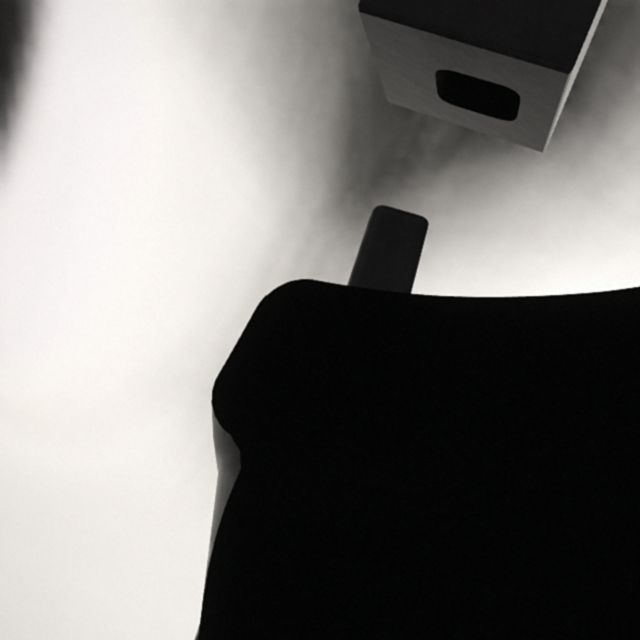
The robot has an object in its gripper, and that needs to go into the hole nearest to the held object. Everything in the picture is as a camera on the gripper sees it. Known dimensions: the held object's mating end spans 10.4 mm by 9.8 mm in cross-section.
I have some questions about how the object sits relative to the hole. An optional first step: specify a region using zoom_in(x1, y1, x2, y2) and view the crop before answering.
zoom_in(280, 0, 560, 280)
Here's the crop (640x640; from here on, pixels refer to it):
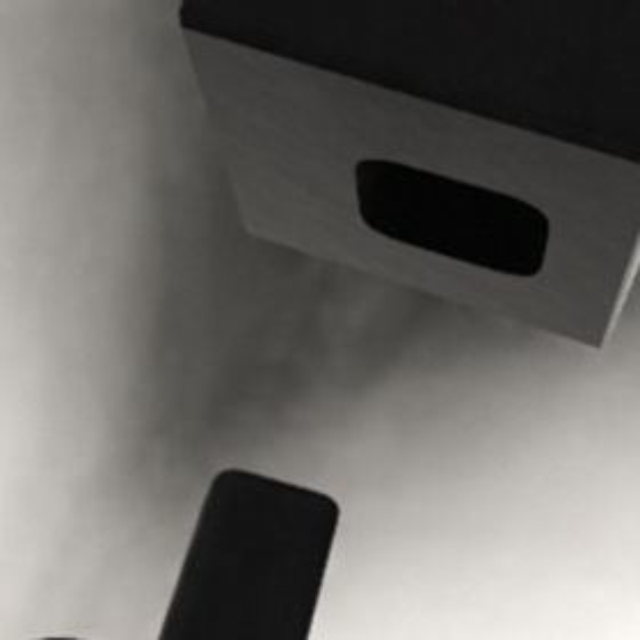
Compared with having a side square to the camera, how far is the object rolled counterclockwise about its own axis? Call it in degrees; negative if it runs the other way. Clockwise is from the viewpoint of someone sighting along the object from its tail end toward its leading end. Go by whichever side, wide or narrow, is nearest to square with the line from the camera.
-4
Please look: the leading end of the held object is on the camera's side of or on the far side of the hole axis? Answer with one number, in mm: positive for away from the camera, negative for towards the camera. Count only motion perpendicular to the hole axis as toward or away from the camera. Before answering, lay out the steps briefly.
Leading end at (272, 498), hole at (449, 220)
Gap along the axis ≈ 16.8 mm
Pushed straight in, it lands at (374, 248)
Its miss has a component of 53.6 px away from the camera
Scale that way ≈ 5.82 px/mm
Offset = 53.6 / 5.82 = 9.2 mm
Final answer: 9.2
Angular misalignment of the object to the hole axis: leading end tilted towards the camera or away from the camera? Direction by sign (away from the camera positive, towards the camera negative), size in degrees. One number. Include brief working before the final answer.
If it were straight, the object would be seen about 81° from end-on
It's seen about 74° from end-on
Its tail end leans 81 - 74 = 7° towards the camera, so its leading end points away from the camera
Final answer: 7
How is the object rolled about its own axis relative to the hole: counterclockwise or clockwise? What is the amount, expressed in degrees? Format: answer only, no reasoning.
clockwise, 13°
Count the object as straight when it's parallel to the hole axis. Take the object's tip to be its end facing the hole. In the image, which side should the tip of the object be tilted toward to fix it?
Right
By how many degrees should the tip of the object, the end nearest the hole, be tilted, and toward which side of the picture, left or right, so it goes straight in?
6° to the right
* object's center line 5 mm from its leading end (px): (250, 572)
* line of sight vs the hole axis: 70°
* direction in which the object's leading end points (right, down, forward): [0.29, -0.95, 0.11]
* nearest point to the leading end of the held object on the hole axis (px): (336, 496)
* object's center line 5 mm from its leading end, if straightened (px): (241, 571)
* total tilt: 10°
